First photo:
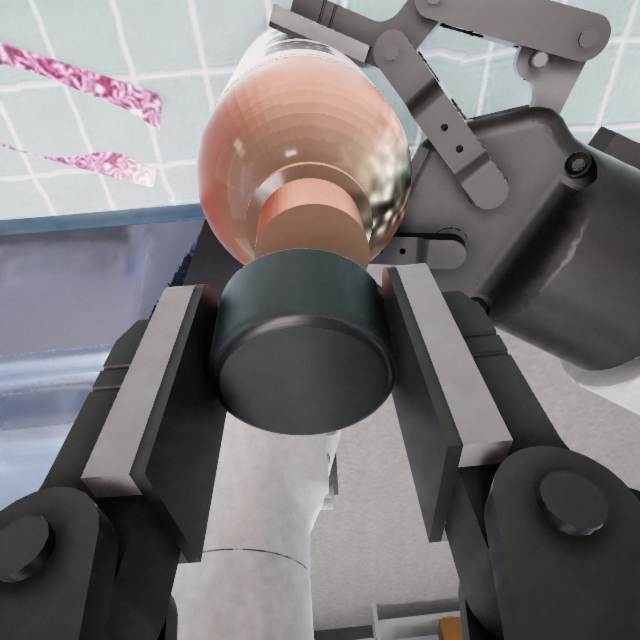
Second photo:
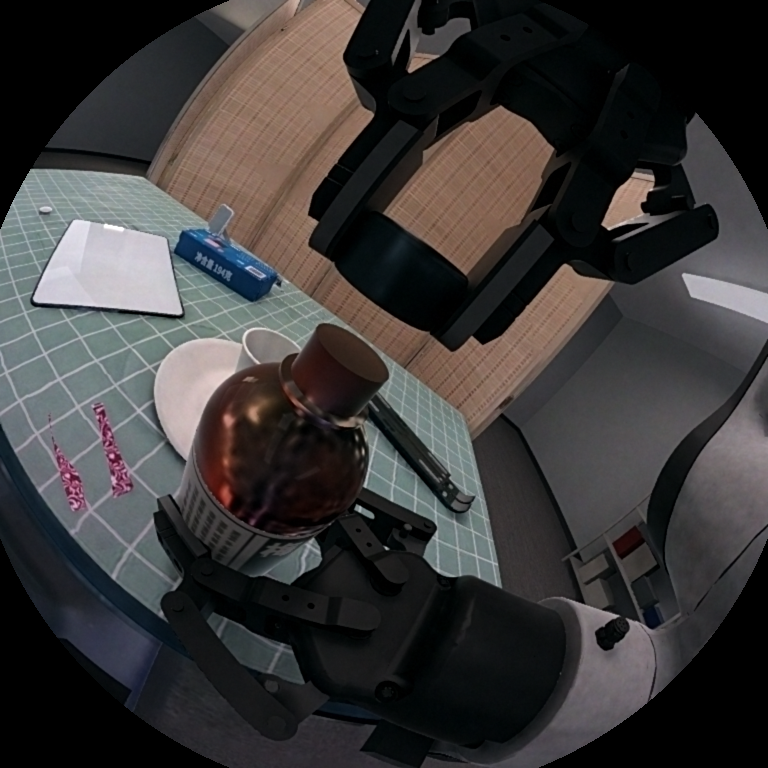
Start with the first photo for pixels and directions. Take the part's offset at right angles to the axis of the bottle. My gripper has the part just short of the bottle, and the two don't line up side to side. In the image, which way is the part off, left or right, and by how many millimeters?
Left, 2.9 mm

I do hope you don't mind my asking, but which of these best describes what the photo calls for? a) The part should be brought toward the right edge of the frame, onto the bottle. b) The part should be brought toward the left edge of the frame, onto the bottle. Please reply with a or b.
a

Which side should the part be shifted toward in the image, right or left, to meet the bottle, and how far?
Right, 2.9 mm

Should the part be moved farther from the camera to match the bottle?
No

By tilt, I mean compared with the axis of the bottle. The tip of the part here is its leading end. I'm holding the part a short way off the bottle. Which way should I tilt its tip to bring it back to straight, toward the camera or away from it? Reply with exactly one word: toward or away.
away

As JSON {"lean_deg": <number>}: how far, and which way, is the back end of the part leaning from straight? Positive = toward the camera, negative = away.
{"lean_deg": -3}
